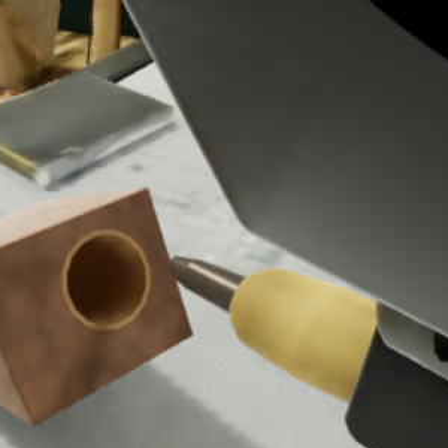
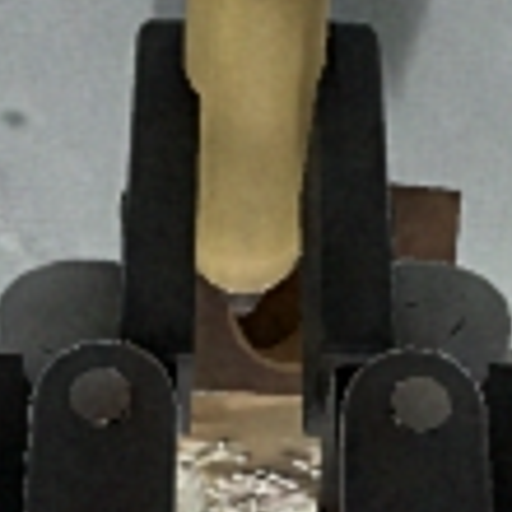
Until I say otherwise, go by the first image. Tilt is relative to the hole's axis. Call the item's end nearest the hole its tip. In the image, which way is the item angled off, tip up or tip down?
Tip up
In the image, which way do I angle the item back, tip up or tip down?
Tip down
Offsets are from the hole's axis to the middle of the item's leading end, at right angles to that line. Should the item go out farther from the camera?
No
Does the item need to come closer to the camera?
Yes.
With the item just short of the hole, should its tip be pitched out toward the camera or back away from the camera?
Back away from the camera
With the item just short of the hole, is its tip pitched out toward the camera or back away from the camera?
Out toward the camera
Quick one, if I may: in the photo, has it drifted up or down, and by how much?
Up, 4 mm
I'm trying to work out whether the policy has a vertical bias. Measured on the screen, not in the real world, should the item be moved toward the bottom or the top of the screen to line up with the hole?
Bottom
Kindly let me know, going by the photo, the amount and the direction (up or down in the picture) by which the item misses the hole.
Up, 4 mm
